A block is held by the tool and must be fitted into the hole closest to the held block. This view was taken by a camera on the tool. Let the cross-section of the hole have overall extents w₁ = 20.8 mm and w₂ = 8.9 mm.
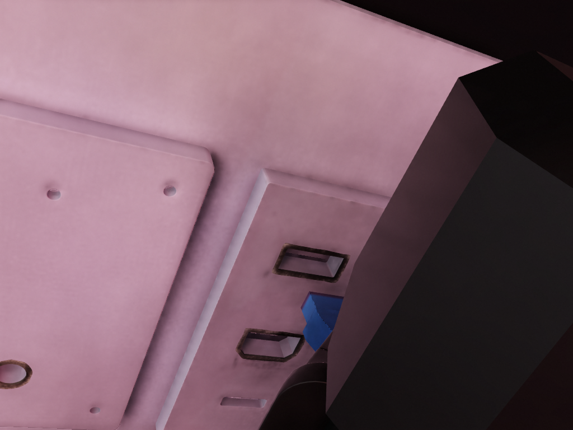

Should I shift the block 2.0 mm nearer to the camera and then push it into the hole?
Yes. It's already straight, so go ahead.
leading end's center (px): [331, 303]
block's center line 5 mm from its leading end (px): [336, 315]
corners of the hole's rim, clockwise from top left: [287, 247], [345, 258], [334, 279], [277, 270]
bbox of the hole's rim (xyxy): [277, 247, 345, 279]
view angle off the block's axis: 47°
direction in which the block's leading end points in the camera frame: [-0.25, -0.56, 0.79]
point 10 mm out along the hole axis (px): [320, 284]
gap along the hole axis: 17.4 mm
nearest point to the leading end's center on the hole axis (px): [328, 300]
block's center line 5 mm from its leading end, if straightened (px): [336, 315]
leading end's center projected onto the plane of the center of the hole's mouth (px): [315, 267]
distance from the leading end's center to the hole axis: 2.1 mm
